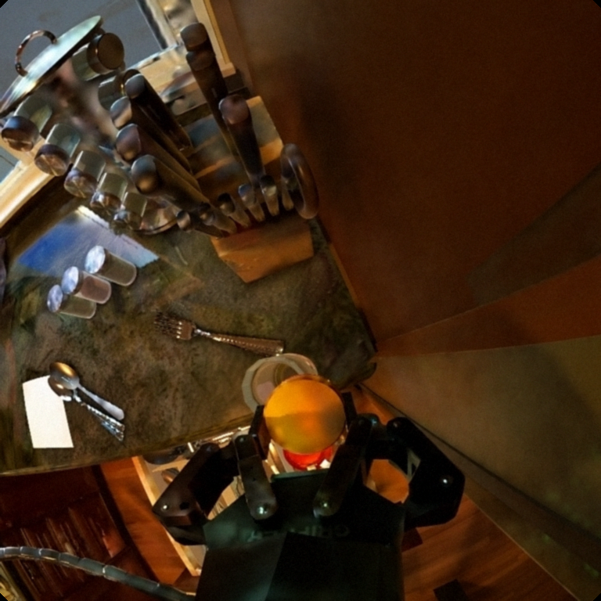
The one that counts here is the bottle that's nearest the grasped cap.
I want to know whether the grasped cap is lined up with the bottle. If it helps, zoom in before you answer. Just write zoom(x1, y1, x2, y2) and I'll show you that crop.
zoom(210, 310, 420, 520)
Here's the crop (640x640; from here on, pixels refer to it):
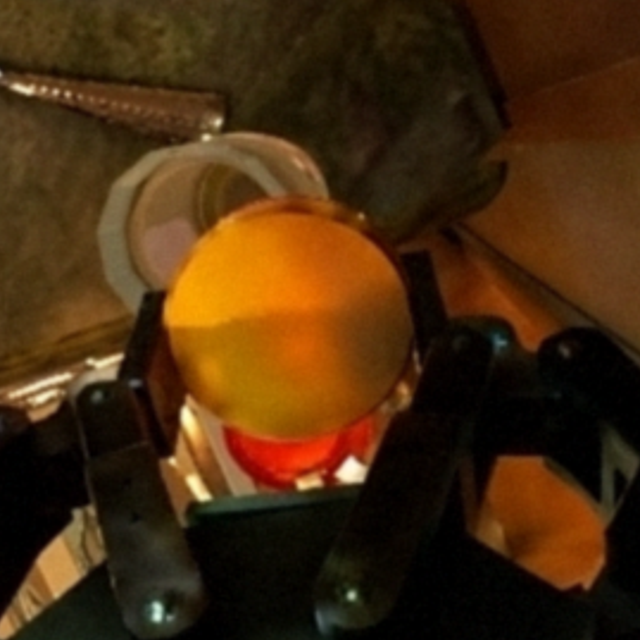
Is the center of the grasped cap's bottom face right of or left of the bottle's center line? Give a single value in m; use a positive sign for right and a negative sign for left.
0.0246
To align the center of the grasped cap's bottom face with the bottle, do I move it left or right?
Left
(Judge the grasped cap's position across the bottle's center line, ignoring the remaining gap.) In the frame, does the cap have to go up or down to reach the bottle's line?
It has to go up in the frame.
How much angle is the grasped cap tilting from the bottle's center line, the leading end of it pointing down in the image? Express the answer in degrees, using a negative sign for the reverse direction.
-2.1
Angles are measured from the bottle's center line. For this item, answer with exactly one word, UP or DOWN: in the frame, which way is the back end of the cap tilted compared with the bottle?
DOWN
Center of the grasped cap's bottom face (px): (293, 306)
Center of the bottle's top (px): (193, 241)
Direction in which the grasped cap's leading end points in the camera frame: [0.08, 0.16, 0.98]
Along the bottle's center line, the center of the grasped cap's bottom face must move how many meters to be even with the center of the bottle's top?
Can't tell exactly when looking along the axis: probably 0.0010 to 0.0240 m. A look from the side would help.
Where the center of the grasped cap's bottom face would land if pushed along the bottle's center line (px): (295, 301)
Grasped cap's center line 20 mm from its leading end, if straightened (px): (287, 322)
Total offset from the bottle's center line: 0.0284 m
